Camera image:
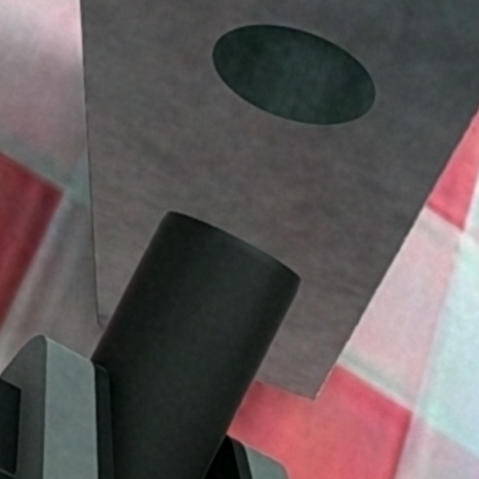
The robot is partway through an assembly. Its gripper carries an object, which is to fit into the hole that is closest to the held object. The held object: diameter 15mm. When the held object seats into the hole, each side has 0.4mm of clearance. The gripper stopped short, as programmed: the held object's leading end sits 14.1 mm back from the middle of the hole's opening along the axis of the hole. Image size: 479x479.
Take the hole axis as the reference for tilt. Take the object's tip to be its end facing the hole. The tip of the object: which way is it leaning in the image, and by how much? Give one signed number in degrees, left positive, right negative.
-7°
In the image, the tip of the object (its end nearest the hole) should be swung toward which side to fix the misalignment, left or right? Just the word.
left
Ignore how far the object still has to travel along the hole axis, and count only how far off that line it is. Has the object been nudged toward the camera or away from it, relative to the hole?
Away from it
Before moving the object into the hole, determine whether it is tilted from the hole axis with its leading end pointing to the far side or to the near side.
near side
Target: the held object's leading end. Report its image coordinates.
(232, 247)
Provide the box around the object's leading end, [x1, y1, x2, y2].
[164, 210, 302, 283]
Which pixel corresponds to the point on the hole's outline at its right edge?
(373, 104)
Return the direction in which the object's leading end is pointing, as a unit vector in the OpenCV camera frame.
[0.46, -0.87, 0.18]
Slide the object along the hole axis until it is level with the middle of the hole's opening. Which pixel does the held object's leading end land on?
(274, 127)
